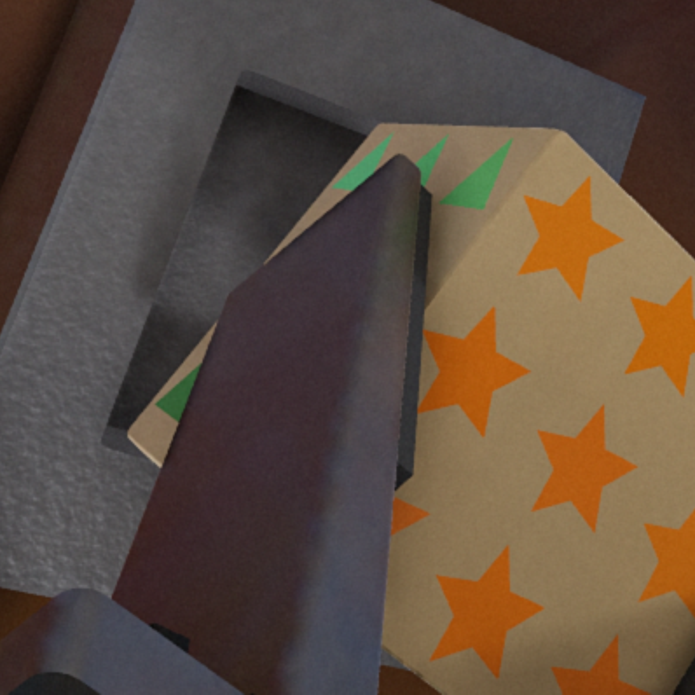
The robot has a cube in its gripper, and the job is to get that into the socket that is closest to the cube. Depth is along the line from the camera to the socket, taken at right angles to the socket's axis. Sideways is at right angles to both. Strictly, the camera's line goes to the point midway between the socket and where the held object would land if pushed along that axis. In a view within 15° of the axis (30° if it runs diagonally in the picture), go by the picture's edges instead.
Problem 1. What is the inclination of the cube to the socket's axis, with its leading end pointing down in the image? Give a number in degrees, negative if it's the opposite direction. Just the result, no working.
0

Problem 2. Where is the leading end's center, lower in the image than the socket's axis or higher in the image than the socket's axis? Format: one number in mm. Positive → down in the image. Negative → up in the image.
8

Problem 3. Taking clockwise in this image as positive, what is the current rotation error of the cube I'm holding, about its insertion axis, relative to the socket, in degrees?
+21°
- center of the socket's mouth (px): (346, 307)
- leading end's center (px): (394, 386)
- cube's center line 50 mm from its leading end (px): (561, 460)
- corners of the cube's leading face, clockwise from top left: (379, 120), (621, 346), (410, 654), (122, 434)
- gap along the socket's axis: 20 mm
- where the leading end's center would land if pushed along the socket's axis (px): (345, 364)
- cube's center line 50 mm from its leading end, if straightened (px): (563, 459)
